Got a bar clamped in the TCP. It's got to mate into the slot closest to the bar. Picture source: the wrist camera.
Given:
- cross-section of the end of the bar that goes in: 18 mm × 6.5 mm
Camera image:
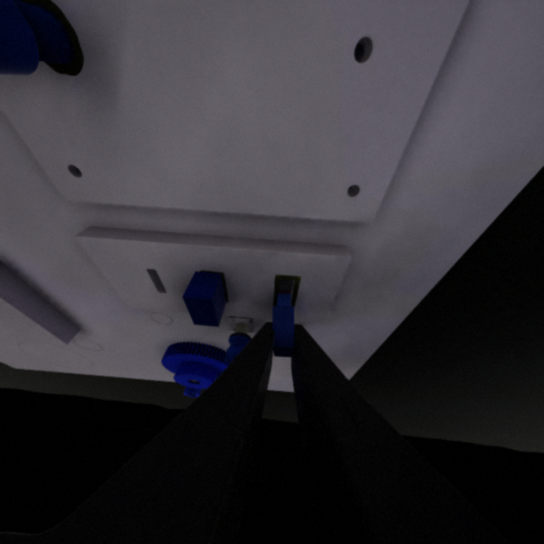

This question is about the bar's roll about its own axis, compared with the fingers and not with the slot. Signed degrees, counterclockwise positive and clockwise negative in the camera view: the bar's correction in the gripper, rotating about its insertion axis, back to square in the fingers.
-7°
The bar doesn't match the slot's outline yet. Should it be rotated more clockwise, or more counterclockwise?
It should be rotated more clockwise.
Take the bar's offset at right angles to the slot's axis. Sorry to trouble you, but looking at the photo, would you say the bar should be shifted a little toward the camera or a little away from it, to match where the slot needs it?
toward
